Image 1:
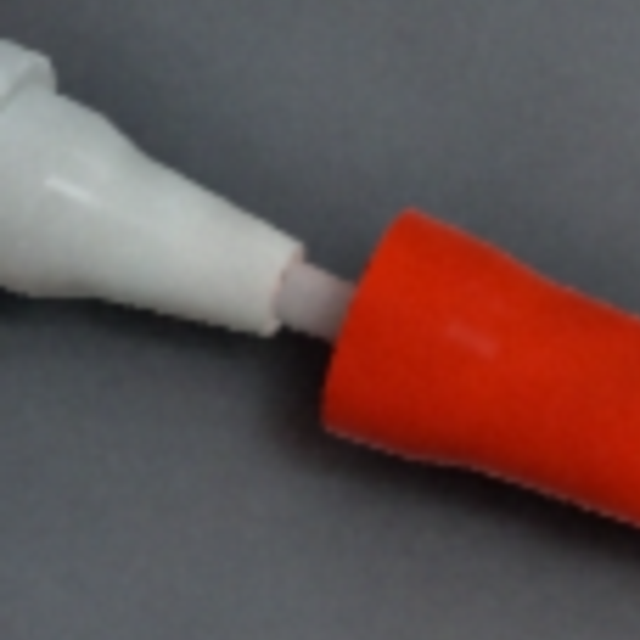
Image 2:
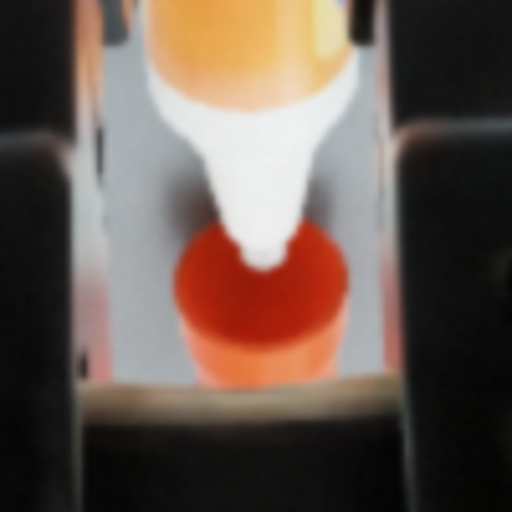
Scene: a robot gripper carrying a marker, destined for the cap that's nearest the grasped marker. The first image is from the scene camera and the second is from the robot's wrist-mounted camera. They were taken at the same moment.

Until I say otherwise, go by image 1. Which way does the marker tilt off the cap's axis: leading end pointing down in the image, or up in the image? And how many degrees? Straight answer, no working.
0°
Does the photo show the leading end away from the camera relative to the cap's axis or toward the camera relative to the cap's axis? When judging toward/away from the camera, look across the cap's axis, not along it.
away
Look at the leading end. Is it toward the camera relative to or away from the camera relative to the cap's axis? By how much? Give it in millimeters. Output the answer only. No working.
away, 2 mm
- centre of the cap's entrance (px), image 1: (369, 320)
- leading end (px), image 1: (363, 320)
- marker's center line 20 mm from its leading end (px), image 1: (53, 200)
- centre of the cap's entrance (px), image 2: (260, 279)
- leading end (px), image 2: (263, 256)
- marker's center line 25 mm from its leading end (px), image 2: (252, 60)
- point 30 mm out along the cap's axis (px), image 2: (244, 41)
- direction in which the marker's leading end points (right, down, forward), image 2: [0.01, 0.66, 0.75]
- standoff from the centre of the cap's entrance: 1 mm
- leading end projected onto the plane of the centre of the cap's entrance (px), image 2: (264, 261)
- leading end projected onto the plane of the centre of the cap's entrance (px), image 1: (373, 324)
